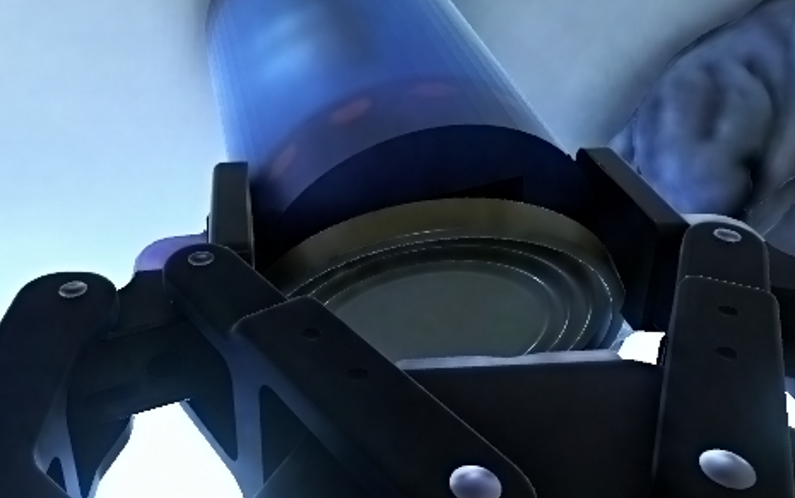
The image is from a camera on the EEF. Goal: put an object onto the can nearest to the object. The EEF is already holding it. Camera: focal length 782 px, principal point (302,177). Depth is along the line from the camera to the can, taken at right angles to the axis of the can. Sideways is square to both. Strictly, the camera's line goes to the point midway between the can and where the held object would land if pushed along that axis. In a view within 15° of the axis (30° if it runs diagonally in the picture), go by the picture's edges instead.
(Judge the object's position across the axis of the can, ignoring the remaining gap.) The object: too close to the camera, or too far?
Too far
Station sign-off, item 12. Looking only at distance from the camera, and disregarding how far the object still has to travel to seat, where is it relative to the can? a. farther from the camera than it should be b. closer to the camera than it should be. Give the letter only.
a
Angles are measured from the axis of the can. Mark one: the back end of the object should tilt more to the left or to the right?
right
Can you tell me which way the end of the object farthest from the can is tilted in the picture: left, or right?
Left
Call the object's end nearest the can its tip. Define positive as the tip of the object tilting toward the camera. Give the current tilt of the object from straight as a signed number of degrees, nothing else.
6
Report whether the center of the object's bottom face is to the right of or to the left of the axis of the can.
left
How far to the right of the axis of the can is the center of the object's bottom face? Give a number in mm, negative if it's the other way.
-4
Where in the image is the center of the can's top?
(428,273)
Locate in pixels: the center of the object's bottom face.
(425,319)
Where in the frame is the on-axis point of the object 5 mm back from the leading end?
(430,341)
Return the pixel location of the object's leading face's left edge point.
(252,361)
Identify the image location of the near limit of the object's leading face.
(373,210)
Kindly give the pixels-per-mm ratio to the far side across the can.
3.3
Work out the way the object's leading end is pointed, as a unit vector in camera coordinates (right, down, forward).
[-0.07, -0.73, 0.68]
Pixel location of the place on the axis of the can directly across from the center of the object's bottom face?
(440,301)
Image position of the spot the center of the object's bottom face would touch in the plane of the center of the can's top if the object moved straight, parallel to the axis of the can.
(414,291)
